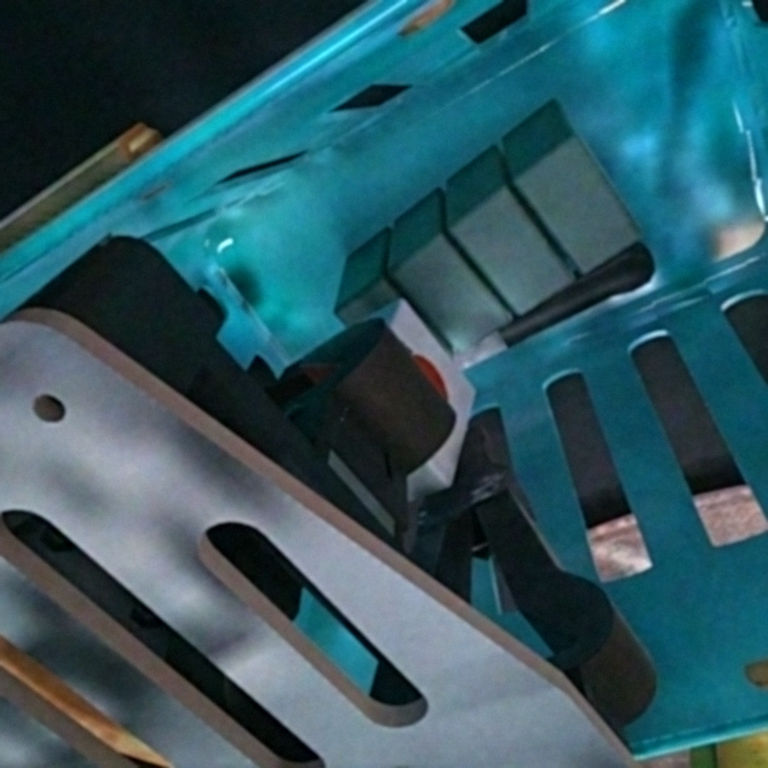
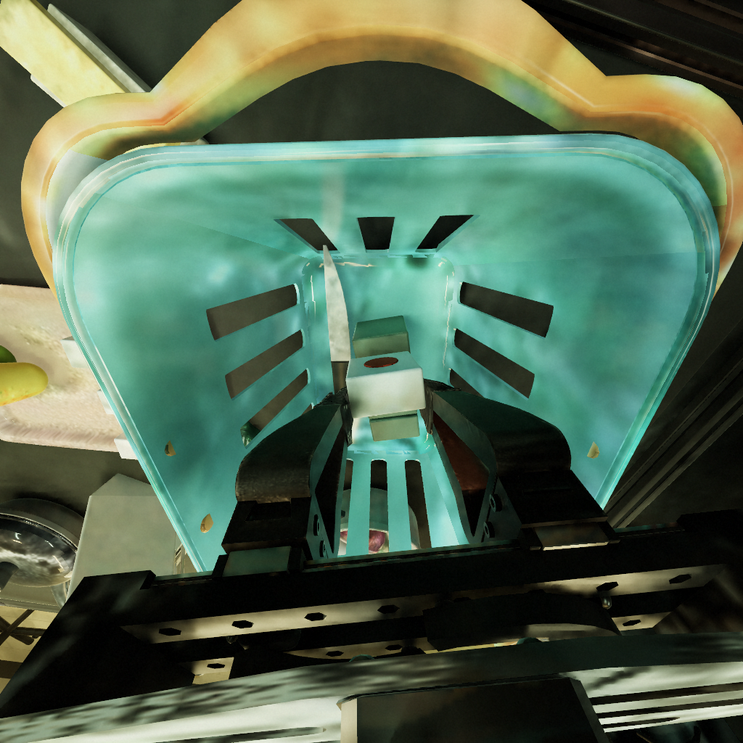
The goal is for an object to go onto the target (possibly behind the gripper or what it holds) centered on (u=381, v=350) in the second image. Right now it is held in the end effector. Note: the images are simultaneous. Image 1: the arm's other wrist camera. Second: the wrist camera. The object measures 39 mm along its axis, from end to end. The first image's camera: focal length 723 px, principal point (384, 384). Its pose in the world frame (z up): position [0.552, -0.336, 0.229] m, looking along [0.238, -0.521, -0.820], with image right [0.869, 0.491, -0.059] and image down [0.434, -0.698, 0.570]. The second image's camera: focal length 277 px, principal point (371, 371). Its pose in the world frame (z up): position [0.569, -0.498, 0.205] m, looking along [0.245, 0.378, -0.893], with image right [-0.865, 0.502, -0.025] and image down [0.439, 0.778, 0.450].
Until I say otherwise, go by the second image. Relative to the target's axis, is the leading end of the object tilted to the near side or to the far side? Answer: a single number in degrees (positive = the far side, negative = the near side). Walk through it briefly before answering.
Leading end at (381, 371)
30 mm back along its center line: (385, 387)
If it were straight, that would be at (381, 398)
The difference has a component of 9.9 px to the near side
At about 1.74 px/mm, that's 9.9 / 1.74 = 5.7 mm
Its rear end leans asin(5.7 / 30) = 11° that way, so its leading end points to the far side
Final answer: +11
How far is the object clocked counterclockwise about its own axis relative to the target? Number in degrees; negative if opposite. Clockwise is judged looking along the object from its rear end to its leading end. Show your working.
Across its leading end, its midline runs from (351, 375) to (410, 367)
Matched to the target, that would run from (351, 376) to (410, 366)
So it's rolled about 2° clockwise
Final answer: -2
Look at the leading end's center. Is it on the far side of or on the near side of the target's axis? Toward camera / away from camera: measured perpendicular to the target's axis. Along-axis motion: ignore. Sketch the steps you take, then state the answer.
The second image: leading end at (381, 371), target at (381, 350)
The first image: leading end at (412, 359), target at (394, 336)
Let g be the gap along the axis, d the offset away from the second image's camera, and s the offset to the right in the second image
s ≈ -0.8 mm
In the second image it looks 12.3 mm out along the axis: 0.38 g + 0.92 d + 0.01 s = 12.3
In the first image it looks 5.8 mm out along the axis: 0.52 g - 0.51 d - 0.69 s = 5.8
Solving: g = 16.5 mm, d = 6.6 mm
Final answer: far side
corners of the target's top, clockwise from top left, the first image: (330, 313), (380, 276), (456, 359), (406, 391)
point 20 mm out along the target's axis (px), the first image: (390, 373)
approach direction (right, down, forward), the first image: [0.06, -0.57, 0.82]
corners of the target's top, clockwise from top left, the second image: (351, 340), (408, 331), (411, 360), (357, 368)
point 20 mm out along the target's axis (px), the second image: (382, 363)
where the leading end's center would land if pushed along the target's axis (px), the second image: (380, 359)
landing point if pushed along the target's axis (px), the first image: (414, 329)
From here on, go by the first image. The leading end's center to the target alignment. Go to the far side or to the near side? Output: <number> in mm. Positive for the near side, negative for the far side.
-3.1
